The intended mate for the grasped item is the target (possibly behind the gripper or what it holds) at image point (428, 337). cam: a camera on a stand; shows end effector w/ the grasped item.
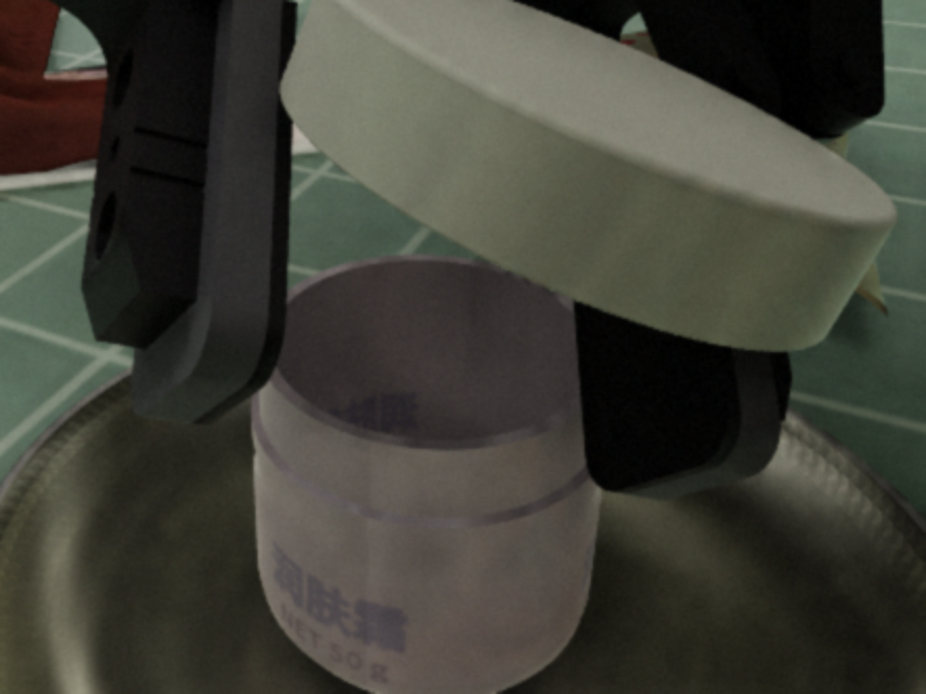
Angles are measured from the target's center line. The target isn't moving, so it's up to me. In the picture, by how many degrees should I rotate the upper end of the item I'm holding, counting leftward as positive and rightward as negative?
21°
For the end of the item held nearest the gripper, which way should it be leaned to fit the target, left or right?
left
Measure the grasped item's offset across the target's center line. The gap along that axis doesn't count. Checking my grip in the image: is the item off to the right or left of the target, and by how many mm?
Right, 11.6 mm
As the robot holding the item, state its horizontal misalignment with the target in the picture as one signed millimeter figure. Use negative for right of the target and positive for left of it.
-11.6 mm
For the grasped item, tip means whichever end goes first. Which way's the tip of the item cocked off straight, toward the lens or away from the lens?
Toward
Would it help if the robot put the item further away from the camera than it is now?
Yes
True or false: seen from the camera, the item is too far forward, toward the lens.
True
